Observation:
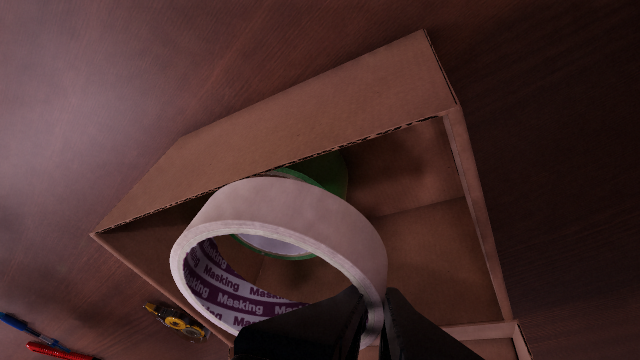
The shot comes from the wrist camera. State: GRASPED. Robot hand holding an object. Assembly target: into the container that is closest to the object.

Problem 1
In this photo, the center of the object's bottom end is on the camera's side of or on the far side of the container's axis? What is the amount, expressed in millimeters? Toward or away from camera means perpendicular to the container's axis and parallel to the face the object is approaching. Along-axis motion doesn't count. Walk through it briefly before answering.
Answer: Leading end at (290, 254), container at (296, 276)
Gap along the axis ≈ 4.5 mm
Pushed straight in, it lands at (292, 246)
Its miss has a component of 27.4 px towards the camera
Scale that way ≈ 1.19 px/mm
Offset = 27.4 / 1.19 = 23.0 mm
=> 23.0 mm to the camera's side

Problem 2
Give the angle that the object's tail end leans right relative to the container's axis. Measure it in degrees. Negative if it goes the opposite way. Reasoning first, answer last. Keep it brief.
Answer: Leading end at (290, 254)
20 mm back along its center line: (276, 290)
If it were straight, that would be at (280, 291)
The difference has a component of 3.8 px left
At about 2.37 px/mm, that's 3.8 / 2.37 = 1.6 mm
Its tail end leans asin(1.6 / 20) = 5° that way, so its leading end points right
=> -5

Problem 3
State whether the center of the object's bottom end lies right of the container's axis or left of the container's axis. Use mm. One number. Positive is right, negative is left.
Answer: -5.7

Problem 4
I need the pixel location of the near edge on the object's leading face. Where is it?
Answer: (307, 182)

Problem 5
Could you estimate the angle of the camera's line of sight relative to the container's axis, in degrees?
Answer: 57

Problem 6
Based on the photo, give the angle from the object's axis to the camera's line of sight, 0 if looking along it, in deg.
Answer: 53
